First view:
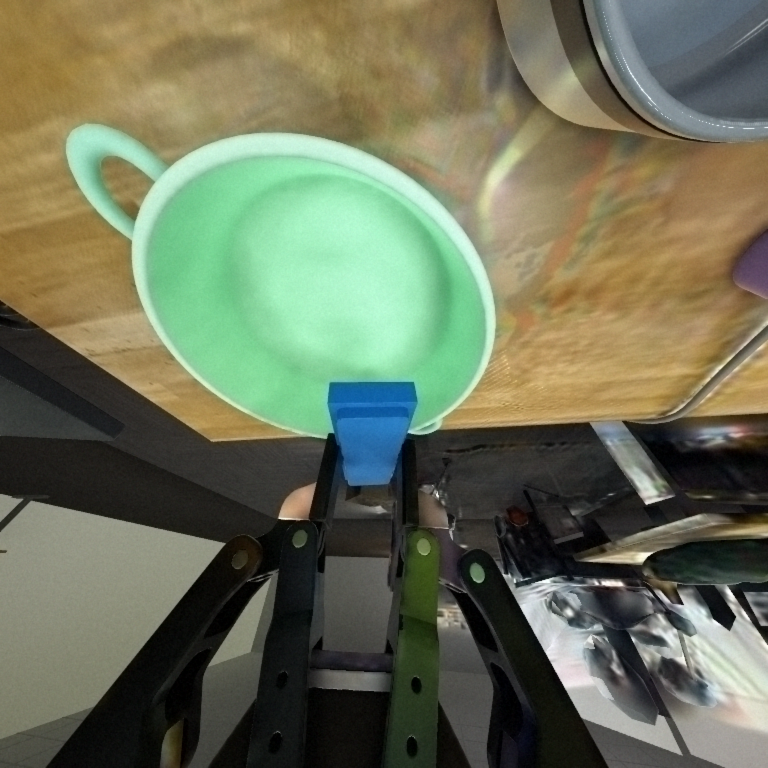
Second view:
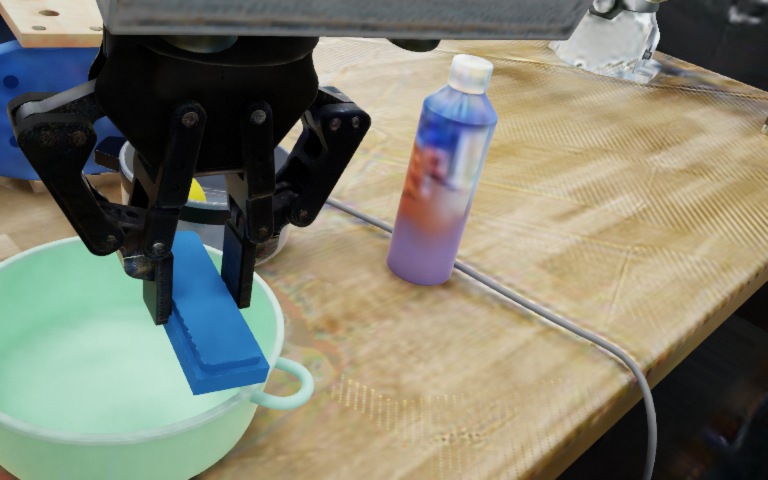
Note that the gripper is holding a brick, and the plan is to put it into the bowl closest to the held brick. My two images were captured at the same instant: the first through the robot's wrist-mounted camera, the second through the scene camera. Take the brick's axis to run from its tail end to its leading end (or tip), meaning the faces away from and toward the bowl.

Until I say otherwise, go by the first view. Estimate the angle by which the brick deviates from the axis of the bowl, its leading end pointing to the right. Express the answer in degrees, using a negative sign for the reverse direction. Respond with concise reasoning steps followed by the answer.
Leading end at (369, 436)
10 mm back along its center line: (370, 454)
If it were straight, that would be at (368, 453)
The difference has a component of 2.2 px to the right
At about 1.93 px/mm, that's 2.2 / 1.93 = 1.1 mm
Its tail end leans asin(1.1 / 10) = 6° that way, so its leading end points to the left
Final answer: -6

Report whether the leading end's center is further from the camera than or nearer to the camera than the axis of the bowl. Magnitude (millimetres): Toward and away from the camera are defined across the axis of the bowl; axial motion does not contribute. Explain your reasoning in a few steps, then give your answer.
The first view: leading end at (369, 436), bowl at (328, 365)
The second view: leading end at (193, 313), bowl at (125, 316)
Let g be the gap along the axis, d the offset away from the first view's camera, and s the offset to the right in the first view
s ≈ 26.8 mm
In the first view it looks 30.4 mm out along the axis: 0.72 g + 0.69 d - 0.11 s = 30.4
In the second view it looks 0.1 mm out along the axis: 0.77 g - 0.63 d + 0.07 s = 0.1
Solving: g = 20.1 mm, d = 27.4 mm
Final answer: 27.4 mm further

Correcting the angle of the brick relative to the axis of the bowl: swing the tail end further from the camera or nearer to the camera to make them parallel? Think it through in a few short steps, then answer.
Leading end at (369, 436)
10 mm back along its center line: (370, 454)
If it were straight, that would be at (368, 453)
The difference has a component of 0.5 px further from the camera
At about 0.88 px/mm, that's 0.5 / 0.88 = 0.6 mm
Its tail end leans asin(0.6 / 10) = 3° that way, so its leading end points nearer to the camera
Final answer: Nearer

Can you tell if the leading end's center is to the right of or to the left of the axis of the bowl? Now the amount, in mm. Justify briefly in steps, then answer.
Leading end at (369, 436), bowl at (328, 365)
Gap along the axis ≈ 20.2 mm
Pushed straight in, it lands at (372, 405)
Its miss has a component of 49.2 px to the right
Scale that way ≈ 1.84 px/mm
Offset = 49.2 / 1.84 = 26.7 mm
Final answer: 26.7 mm right
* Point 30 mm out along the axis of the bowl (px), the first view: (314, 416)
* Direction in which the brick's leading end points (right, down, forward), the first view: [-0.06, -0.79, 0.61]
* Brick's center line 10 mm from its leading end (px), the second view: (197, 296)
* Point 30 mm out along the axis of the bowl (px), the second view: (125, 266)
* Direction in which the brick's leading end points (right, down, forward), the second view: [-0.31, 0.81, 0.50]
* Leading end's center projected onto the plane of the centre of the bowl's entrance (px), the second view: (191, 346)
